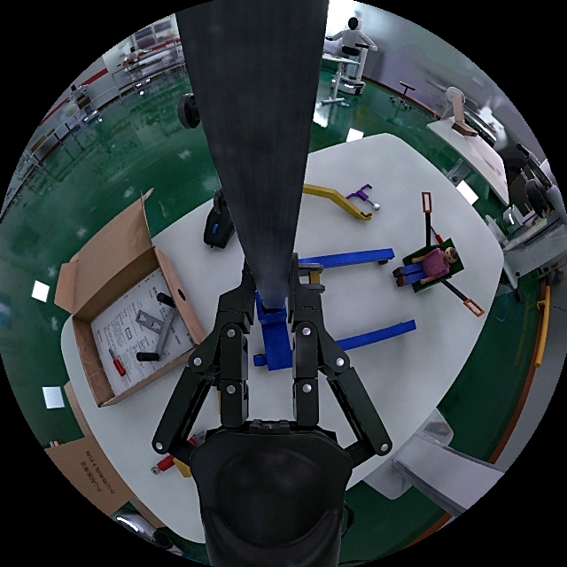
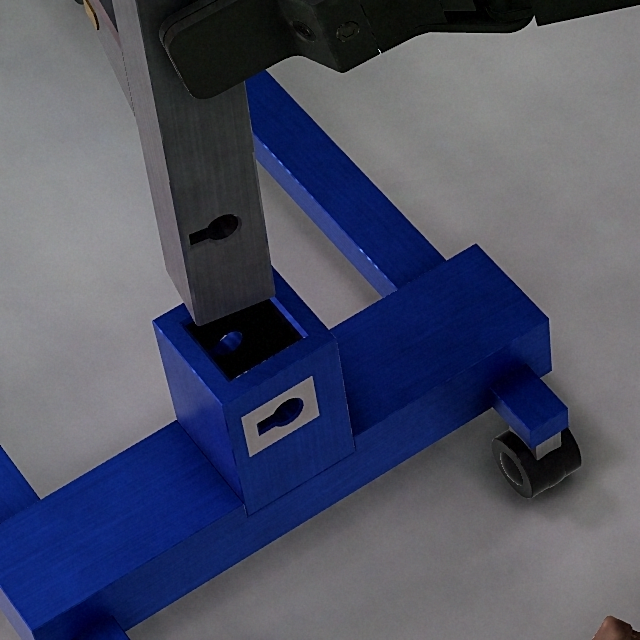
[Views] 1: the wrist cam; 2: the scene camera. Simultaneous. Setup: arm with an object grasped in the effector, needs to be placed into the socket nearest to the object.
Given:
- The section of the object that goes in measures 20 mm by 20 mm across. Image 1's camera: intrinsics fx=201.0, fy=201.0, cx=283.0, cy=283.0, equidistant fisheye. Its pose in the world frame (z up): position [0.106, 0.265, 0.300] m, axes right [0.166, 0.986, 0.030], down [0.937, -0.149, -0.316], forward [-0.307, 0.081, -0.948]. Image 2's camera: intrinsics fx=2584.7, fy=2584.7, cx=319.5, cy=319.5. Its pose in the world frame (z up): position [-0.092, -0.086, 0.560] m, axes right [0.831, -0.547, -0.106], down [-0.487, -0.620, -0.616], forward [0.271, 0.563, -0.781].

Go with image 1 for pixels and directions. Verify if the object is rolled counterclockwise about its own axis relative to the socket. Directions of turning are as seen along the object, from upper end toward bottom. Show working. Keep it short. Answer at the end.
Across its bottom, its midline runs from (264, 299) to (284, 299)
Matched to the socket, that would run from (264, 300) to (283, 297)
So it's rolled about 9° clockwise
Answer: No
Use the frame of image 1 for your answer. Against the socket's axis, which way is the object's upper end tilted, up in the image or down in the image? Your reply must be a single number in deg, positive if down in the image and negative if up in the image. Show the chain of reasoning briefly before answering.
Bottom at (274, 299)
50 mm back along its center line: (273, 285)
If it were straight, that would be at (273, 284)
The difference has a component of 1.5 px down in the image
At about 1.19 px/mm, that's 1.5 / 1.19 = 1.3 mm
Its upper end leans asin(1.3 / 50) = 1° that way, so its bottom points up in the image
Answer: 1
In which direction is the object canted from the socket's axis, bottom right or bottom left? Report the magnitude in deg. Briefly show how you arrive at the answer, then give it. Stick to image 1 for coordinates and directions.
Bottom at (274, 299)
50 mm back along its center line: (273, 285)
If it were straight, that would be at (273, 284)
The difference has a component of 0.3 px left
At about 1.26 px/mm, that's 0.3 / 1.26 = 0.2 mm
Its upper end leans asin(0.2 / 50) = 0° that way
Answer: 0°
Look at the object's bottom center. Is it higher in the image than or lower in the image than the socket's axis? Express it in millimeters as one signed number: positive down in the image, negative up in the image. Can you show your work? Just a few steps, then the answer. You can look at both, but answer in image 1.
Bottom at (274, 299), socket at (270, 303)
Gap along the axis ≈ 13.5 mm
Pushed straight in, it lands at (274, 302)
Its miss has a component of 1.7 px up in the image
Scale that way ≈ 0.89 px/mm
Offset = 1.7 / 0.89 = 1.9 mm
Answer: -1.9
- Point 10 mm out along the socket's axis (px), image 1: (270, 301)
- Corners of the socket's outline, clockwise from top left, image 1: (259, 296), (278, 293), (281, 311), (262, 314)
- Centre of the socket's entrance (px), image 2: (243, 329)
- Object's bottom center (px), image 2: (221, 283)
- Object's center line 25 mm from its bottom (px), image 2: (208, 213)
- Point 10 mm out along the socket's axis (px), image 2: (237, 302)
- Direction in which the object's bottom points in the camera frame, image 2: [0.08, 0.62, 0.78]
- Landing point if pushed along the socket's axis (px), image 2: (228, 319)
